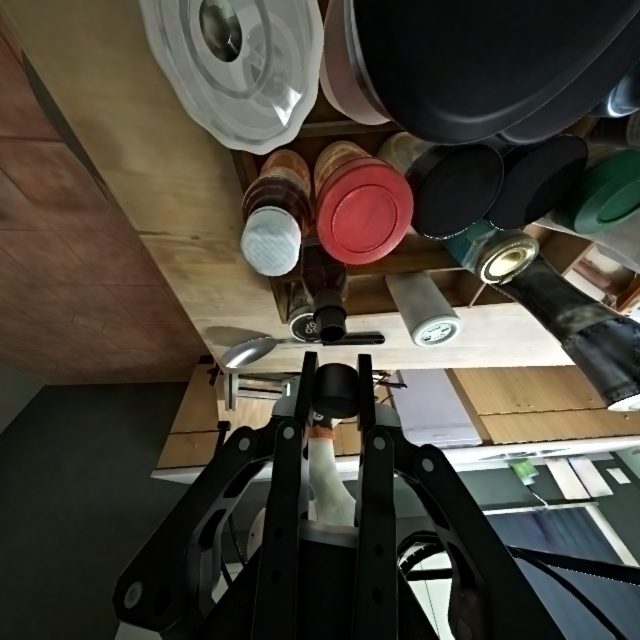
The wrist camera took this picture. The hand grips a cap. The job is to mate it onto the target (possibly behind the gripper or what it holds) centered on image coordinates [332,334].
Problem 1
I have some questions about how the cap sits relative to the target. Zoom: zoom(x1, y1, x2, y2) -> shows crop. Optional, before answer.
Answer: zoom(270, 310, 400, 440)
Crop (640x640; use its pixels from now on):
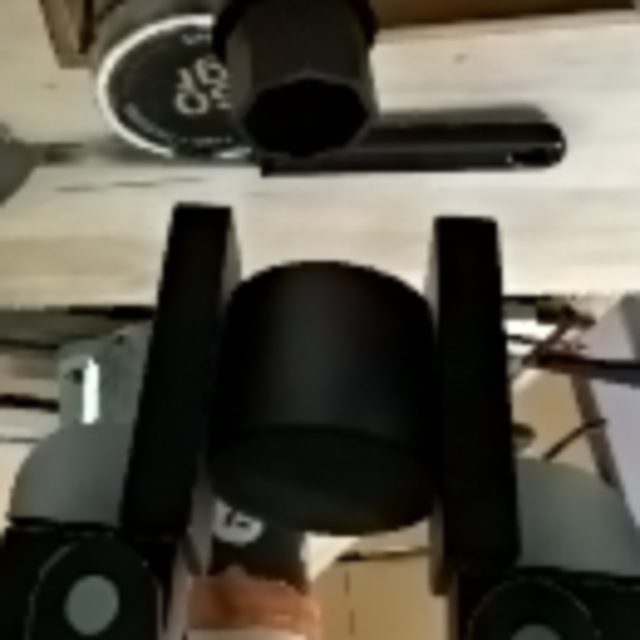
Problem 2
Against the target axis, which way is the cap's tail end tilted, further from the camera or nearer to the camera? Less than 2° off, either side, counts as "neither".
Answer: nearer
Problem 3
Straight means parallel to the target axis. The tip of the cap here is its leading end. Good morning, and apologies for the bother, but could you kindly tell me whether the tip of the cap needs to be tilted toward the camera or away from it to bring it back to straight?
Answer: Toward
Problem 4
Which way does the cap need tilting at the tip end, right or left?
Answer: Left
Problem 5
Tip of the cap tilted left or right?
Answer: Right
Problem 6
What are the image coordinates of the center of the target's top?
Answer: [306, 119]
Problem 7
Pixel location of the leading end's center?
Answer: [330, 323]
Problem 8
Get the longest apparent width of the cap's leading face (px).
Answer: 214
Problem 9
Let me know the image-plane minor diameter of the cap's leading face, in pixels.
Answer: 116
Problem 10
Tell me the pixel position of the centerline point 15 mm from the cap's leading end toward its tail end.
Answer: [323, 441]
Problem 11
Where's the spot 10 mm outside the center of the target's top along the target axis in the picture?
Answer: [313, 176]
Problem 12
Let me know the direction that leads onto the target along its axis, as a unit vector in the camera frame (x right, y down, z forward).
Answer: [-0.06, -0.74, 0.68]
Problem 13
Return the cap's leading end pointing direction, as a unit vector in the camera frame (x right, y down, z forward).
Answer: [0.11, -0.68, 0.72]
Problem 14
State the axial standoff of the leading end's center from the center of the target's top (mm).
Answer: 32.2
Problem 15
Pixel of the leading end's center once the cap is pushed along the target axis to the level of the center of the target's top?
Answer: [305, 117]
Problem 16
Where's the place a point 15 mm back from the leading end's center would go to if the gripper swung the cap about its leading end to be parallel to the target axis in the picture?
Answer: [345, 446]
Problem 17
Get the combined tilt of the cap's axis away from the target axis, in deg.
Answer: 11
